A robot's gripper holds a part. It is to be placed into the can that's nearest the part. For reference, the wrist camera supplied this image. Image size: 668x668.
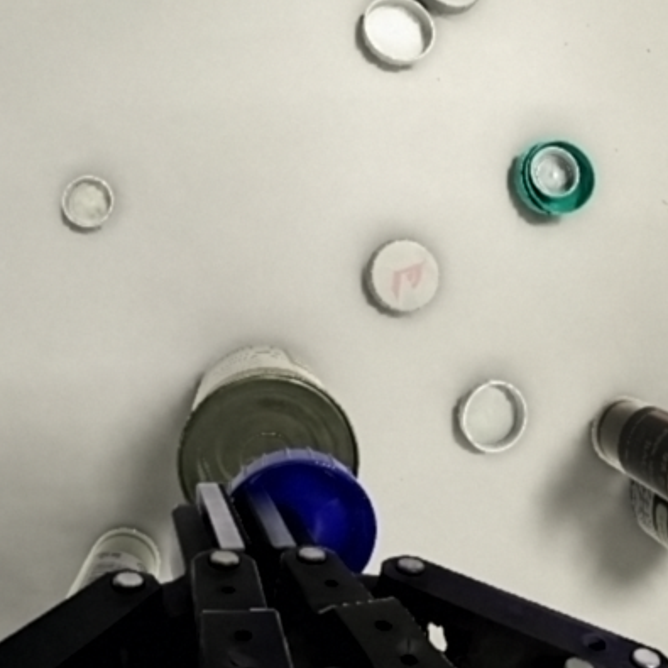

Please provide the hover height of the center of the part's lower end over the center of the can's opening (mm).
98.2
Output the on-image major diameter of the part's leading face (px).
149
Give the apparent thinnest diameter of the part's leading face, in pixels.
136
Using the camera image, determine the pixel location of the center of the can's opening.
x=268, y=464
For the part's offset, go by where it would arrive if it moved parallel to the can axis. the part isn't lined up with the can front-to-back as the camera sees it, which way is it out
forward, toward the camera
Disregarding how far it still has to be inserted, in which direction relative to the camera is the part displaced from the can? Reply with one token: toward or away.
toward
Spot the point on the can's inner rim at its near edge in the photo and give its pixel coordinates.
x=252, y=376
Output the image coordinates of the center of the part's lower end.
x=293, y=518
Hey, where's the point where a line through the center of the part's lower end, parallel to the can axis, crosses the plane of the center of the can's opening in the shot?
x=275, y=429
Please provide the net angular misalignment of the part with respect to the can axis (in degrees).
3
